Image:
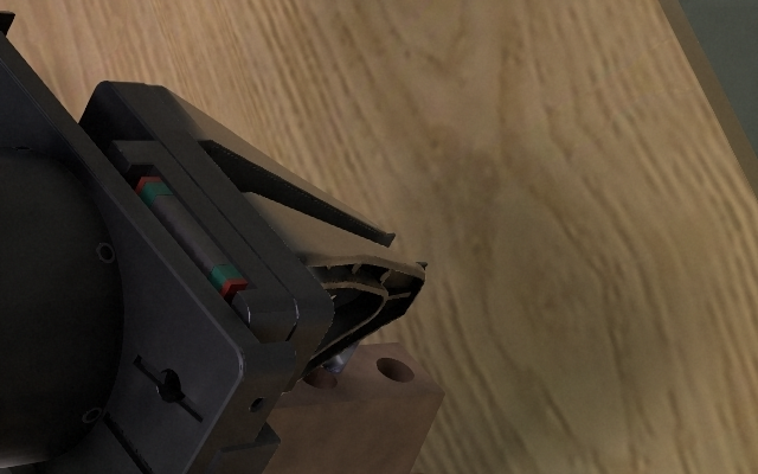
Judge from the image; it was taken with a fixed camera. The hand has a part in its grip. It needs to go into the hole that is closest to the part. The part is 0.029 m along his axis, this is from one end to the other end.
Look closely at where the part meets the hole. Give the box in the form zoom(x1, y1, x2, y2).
zoom(270, 330, 390, 450)
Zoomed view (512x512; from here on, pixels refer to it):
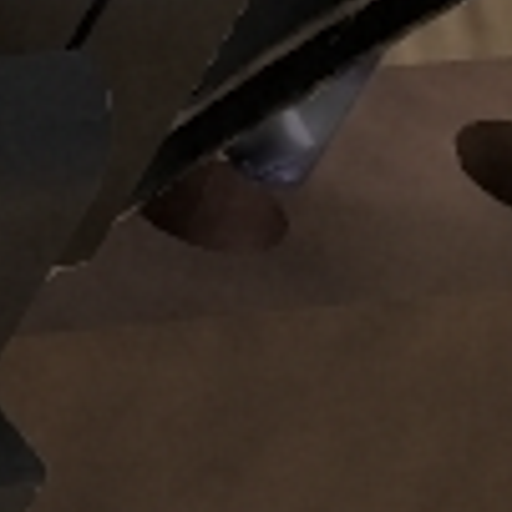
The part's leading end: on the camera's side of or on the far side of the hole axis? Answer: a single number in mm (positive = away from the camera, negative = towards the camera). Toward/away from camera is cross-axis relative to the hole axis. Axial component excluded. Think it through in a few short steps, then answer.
Leading end at (260, 159), hole at (202, 199)
Gap along the axis ≈ 2.3 mm
Pushed straight in, it lands at (246, 193)
Its miss has a component of 22.6 px away from the camera
Scale that way ≈ 9.45 px/mm
Offset = 22.6 / 9.45 = 2.4 mm
So: 2.4
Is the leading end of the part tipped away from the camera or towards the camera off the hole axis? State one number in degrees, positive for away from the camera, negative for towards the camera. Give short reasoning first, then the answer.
Leading end at (260, 159)
10 mm back along its center line: (341, 28)
If it were straight, that would be at (323, 9)
The difference has a component of 9.4 px towards the camera
At about 9.12 px/mm, that's 9.4 / 9.12 = 1.0 mm
Its rear end leans asin(1.0 / 10) = 6° that way, so its leading end points away from the camera
So: 6
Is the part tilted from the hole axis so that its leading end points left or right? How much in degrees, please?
left, 7 degrees
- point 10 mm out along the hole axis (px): (265, 49)
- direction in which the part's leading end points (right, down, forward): [-0.44, 0.73, 0.52]
